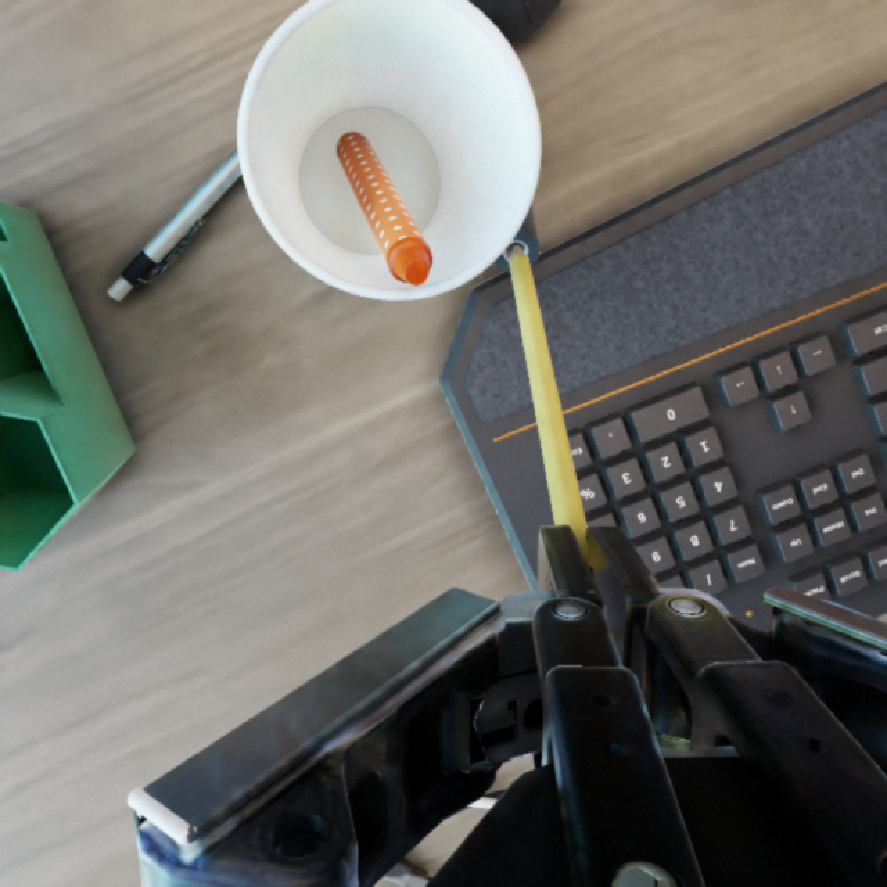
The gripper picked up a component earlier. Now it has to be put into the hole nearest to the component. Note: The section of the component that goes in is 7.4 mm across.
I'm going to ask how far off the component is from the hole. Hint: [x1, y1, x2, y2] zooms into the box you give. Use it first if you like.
[430, 160, 570, 300]
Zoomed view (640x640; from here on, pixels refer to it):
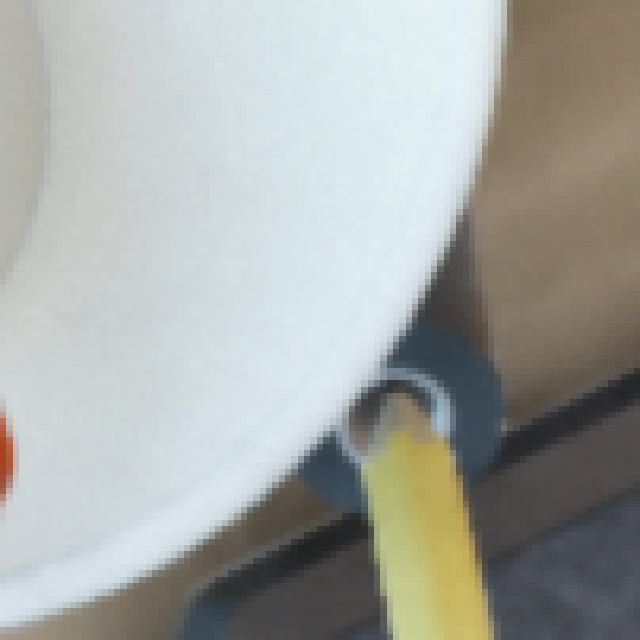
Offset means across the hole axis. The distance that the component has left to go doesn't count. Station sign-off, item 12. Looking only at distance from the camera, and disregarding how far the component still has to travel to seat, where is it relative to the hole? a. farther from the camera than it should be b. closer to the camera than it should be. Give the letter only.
b
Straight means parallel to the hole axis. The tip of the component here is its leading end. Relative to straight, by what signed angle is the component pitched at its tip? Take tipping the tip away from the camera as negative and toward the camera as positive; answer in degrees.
-4.1°
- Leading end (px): (392, 378)
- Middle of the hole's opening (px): (393, 421)
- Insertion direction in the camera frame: [0.00, -0.71, 0.71]
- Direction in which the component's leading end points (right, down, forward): [-0.02, -0.65, 0.76]
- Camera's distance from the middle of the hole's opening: 30.3 cm
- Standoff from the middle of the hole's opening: 6 mm
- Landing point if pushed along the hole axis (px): (387, 341)
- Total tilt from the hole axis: 4.4 degrees
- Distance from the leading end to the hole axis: 8 mm
